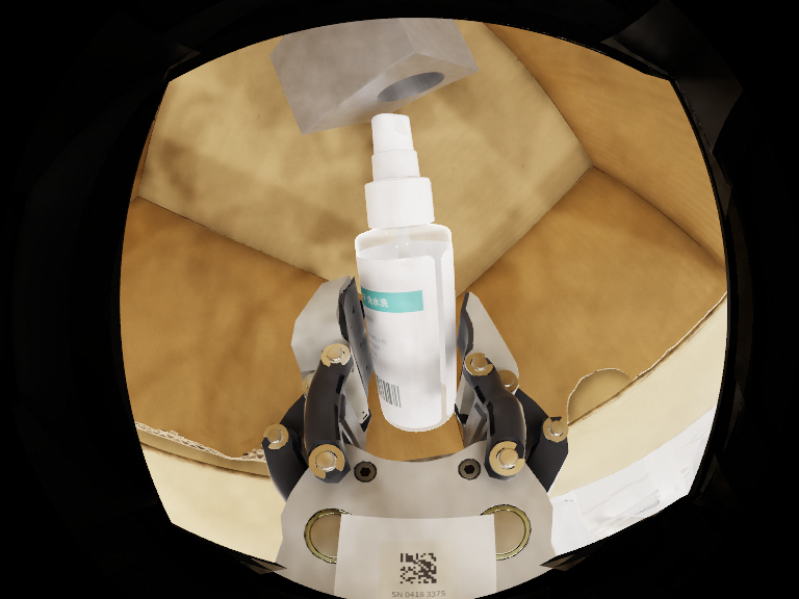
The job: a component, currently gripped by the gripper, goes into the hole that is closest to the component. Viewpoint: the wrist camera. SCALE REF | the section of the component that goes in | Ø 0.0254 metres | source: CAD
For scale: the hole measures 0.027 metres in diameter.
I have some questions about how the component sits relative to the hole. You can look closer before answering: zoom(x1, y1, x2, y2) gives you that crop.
zoom(200, 0, 570, 370)
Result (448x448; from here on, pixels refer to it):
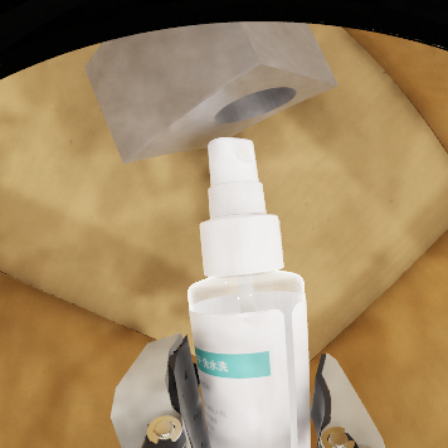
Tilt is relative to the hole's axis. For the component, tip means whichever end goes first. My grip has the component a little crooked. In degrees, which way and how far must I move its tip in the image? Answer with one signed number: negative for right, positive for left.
15°
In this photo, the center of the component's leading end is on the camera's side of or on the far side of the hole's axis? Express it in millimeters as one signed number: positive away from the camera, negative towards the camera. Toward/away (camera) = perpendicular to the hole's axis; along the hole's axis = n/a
6.3
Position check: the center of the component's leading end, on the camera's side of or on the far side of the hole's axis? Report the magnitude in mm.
Far side, 6.3 mm
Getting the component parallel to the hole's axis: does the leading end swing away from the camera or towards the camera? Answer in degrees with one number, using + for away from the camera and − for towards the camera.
-7
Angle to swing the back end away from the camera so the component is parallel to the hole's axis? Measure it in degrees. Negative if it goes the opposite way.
7
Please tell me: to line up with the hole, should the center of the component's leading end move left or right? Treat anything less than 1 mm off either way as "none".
Right
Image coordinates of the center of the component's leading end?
[230, 141]
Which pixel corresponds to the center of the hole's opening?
[255, 105]
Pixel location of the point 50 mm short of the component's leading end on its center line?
[245, 286]
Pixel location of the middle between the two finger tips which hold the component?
[255, 364]
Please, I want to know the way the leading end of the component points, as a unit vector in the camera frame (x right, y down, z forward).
[-0.10, -0.93, -0.34]
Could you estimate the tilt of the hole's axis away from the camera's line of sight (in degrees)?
74°
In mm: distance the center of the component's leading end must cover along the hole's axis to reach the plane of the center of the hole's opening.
7.1 mm
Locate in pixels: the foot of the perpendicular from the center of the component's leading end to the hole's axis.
[263, 125]
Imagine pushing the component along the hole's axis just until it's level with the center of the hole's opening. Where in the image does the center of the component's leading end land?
[222, 123]
